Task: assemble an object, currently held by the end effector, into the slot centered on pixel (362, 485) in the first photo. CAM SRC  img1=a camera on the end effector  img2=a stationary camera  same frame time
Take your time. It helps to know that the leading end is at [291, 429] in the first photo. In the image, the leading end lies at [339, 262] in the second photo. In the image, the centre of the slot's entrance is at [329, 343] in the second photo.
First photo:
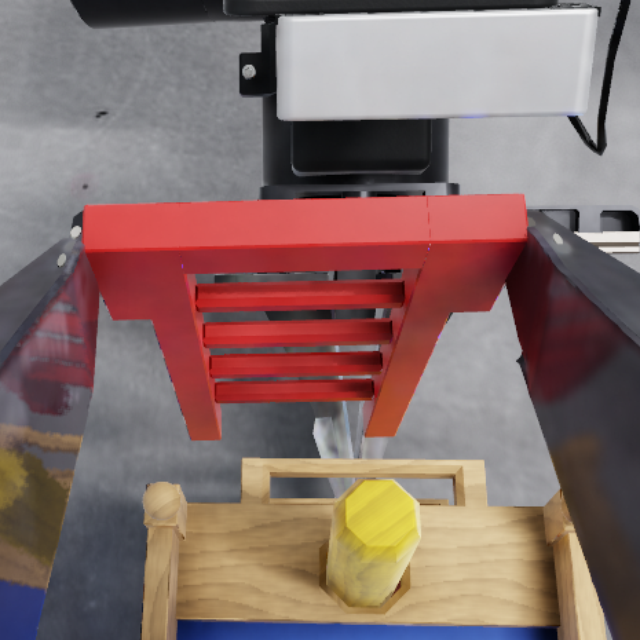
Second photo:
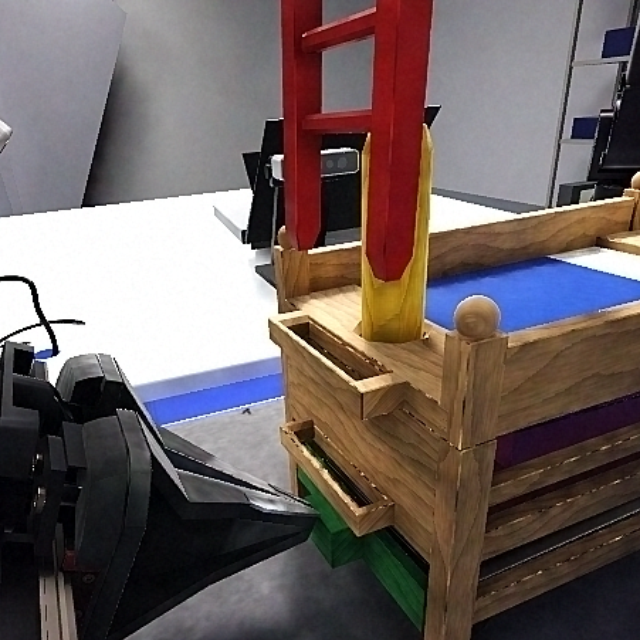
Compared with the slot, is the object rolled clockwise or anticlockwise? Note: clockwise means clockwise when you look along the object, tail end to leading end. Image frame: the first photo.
Anticlockwise
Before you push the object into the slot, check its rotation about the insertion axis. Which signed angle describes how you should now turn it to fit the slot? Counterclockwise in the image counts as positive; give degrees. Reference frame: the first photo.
-2°
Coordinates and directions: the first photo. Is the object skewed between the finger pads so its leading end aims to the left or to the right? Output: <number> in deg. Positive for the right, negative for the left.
-1
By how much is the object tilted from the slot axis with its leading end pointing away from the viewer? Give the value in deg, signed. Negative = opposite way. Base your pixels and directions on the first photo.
+4
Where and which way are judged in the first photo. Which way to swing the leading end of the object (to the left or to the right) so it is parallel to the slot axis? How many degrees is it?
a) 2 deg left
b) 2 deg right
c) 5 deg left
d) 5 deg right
b
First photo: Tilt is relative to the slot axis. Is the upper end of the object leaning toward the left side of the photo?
No
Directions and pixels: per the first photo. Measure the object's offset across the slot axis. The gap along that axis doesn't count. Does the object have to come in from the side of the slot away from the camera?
Yes
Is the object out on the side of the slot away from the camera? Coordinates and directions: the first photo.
Yes
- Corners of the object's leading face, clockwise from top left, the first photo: [197, 421], [386, 417], [387, 437], [197, 441]
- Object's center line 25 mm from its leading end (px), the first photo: [293, 397]
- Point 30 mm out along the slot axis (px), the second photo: [325, 235]
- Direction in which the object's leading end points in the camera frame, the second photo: [0.02, 0.90, 0.44]
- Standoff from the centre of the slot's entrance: 27 mm
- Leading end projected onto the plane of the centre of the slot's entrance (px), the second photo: [342, 369]
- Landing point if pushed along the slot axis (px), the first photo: [292, 464]
